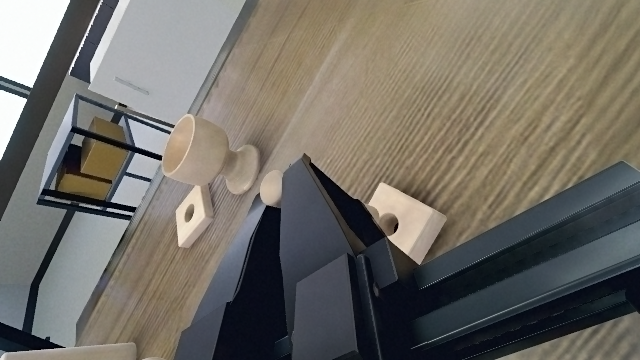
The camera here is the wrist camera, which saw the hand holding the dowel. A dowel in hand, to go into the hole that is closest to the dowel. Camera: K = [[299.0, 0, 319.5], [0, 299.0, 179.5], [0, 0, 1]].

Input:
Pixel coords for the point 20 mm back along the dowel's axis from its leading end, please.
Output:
x=338, y=208
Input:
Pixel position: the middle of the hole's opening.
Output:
x=387, y=224
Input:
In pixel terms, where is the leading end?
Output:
x=368, y=217
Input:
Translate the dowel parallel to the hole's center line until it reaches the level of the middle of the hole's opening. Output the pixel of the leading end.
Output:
x=395, y=227
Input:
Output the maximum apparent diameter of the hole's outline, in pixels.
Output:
23 px
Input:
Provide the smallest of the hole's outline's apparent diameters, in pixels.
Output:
21 px
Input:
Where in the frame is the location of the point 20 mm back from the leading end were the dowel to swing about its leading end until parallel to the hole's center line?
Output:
x=335, y=205
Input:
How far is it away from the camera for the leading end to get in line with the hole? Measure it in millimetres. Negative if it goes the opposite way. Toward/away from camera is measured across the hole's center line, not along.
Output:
4
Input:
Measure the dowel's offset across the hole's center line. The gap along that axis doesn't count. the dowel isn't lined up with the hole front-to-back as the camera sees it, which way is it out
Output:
forward, toward the camera
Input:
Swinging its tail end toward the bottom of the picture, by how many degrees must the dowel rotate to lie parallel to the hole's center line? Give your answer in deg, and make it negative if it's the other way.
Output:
-1
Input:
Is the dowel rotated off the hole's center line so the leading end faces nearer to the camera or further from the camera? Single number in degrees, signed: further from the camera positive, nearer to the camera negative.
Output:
4
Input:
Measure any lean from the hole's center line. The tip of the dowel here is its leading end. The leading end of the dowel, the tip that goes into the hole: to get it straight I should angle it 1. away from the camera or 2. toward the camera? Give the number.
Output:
2
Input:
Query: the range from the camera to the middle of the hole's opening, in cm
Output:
13.2 cm
